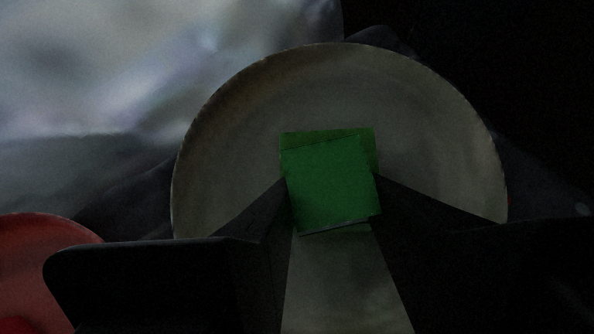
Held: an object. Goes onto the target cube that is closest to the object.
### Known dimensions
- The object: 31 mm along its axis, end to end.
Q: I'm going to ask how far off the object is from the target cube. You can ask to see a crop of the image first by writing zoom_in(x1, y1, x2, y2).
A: zoom_in(210, 70, 460, 320)
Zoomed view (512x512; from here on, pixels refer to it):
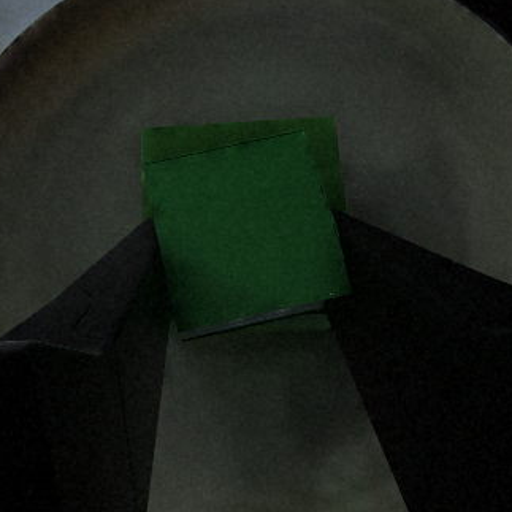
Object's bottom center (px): (233, 259)
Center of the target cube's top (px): (242, 212)
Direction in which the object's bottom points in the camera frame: [0.03, 0.31, 0.95]
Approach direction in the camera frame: [0.10, 0.32, 0.94]
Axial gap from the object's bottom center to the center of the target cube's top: 3.6 mm
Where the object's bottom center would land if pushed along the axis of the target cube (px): (233, 262)
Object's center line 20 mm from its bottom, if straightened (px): (233, 237)
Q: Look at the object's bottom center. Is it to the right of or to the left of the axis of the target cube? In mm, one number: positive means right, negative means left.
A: -2.6
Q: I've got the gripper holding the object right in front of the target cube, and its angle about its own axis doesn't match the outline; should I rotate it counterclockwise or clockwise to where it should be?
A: Rotate it 11° clockwise.
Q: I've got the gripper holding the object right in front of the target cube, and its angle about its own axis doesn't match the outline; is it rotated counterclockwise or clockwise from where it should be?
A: It's rotated 11° counterclockwise from where it should be.
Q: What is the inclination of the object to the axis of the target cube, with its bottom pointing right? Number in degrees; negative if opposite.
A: -4
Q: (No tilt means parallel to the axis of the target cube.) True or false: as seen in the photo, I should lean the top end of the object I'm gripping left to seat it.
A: True
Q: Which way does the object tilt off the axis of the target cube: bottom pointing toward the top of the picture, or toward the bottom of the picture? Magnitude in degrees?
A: Up, 1°
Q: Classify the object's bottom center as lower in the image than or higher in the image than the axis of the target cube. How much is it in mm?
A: Lower, 12.2 mm
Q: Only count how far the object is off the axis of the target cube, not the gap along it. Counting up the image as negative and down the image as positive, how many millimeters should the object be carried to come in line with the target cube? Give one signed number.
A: -12.2 mm
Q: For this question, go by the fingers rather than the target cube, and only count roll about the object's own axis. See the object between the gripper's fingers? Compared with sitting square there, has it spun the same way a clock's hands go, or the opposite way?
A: It has spun the opposite way to a clock's hands, by 10°.
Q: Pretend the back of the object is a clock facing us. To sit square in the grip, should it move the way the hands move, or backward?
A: It should move the way the hands move, 10°.
